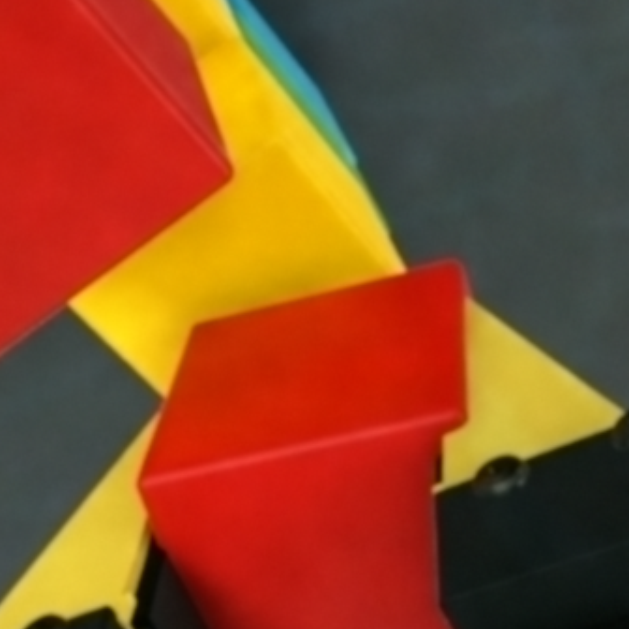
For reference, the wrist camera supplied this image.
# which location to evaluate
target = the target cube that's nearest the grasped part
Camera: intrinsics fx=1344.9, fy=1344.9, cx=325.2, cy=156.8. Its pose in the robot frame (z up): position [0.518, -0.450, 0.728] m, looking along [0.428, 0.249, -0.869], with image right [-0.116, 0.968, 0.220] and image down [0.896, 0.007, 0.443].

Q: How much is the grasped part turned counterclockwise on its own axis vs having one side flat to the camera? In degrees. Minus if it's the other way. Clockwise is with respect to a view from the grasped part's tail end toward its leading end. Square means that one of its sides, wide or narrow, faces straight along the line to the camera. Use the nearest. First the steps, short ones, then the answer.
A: Across its leading end, its midline runs from [232, 436] to [496, 377]
Square to the camera, that would run from [225, 392] to [500, 422]
So it's rolled about 22° counterclockwise
Answer: 22
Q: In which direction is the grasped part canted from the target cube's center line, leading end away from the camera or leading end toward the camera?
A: Away
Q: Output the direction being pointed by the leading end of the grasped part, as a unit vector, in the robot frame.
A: [0.06, 0.31, -0.95]
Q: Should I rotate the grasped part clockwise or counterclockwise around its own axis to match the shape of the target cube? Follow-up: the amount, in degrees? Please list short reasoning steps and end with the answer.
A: Across its leading end, its midline runs from [232, 436] to [496, 377]
Matched to the target cube, that would run from [251, 468] to [479, 342]
So it's rolled about 17° clockwise
Answer: Counterclockwise, 17 degrees
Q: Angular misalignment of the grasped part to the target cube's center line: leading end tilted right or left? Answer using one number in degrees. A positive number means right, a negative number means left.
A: 15
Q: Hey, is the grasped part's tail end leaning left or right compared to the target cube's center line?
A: Left
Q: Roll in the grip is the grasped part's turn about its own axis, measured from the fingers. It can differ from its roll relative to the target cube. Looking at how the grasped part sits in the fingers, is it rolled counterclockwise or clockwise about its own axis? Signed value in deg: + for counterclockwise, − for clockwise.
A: -8
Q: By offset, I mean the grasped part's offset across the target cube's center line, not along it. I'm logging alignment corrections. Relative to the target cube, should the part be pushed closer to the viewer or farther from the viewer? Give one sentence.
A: It should be pushed closer to the viewer.
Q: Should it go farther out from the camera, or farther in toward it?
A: Farther in toward the camera, 10.5 mm.
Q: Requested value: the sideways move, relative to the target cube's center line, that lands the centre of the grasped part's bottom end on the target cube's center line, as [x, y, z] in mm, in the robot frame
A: [-6.7, -11.2, 0.0]
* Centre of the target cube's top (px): [249, 303]
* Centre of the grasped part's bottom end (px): [362, 407]
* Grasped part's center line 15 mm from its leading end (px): [354, 488]
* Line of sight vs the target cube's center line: 34 degrees
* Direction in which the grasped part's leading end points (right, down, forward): [0.08, -0.36, 0.93]
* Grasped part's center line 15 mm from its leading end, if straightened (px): [399, 498]
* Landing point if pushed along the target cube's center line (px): [339, 350]
